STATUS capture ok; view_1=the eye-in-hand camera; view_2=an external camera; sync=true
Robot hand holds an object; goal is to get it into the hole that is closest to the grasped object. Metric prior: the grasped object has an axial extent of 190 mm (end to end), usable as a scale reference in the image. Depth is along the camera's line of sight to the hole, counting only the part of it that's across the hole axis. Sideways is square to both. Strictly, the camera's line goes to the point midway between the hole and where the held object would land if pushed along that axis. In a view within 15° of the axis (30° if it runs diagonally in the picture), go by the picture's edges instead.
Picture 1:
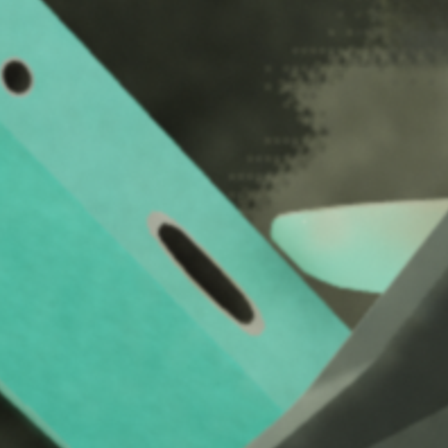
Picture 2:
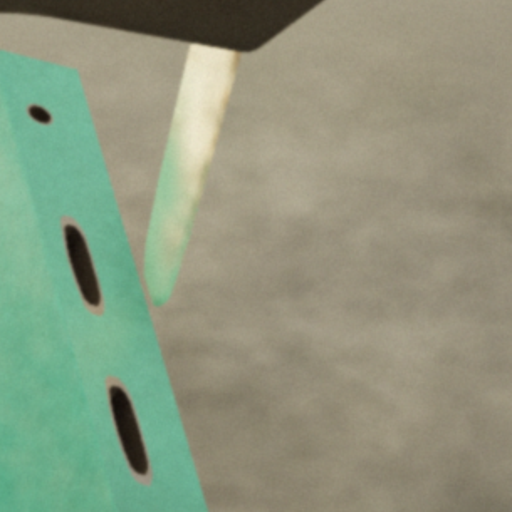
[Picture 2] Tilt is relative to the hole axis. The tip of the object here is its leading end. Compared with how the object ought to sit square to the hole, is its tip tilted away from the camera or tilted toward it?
Away from the camera
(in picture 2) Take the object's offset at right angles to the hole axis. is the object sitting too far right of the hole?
yes
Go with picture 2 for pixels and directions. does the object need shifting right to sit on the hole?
no
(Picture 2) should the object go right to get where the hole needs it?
no
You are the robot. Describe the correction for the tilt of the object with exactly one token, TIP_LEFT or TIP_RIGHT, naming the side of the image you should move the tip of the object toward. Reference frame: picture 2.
TIP_LEFT
